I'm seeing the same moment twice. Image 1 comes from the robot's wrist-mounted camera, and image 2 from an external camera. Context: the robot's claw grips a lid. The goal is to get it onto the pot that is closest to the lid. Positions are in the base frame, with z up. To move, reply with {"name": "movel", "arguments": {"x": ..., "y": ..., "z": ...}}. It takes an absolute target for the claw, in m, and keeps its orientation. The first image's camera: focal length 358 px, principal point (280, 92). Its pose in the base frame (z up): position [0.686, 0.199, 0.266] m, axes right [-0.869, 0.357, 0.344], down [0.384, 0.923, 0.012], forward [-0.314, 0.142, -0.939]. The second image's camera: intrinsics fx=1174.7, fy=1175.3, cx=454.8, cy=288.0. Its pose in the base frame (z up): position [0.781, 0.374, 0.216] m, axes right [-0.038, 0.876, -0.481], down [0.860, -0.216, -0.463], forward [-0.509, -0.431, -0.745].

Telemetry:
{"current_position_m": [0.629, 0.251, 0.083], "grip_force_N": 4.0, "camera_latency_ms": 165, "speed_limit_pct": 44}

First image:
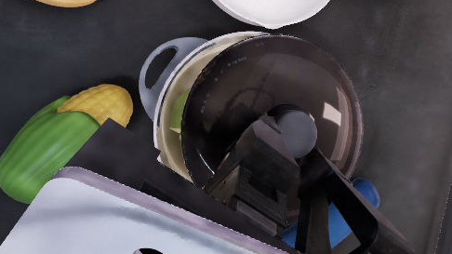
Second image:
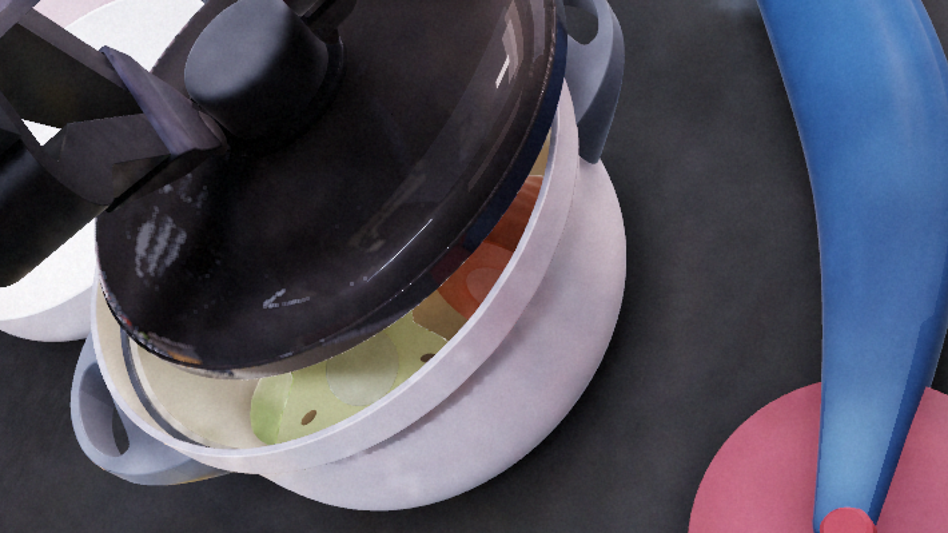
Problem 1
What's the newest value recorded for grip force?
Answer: 4.0 N
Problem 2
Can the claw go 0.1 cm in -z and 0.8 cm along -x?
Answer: {"name": "movel", "arguments": {"x": 0.621, "y": 0.251, "z": 0.082}}
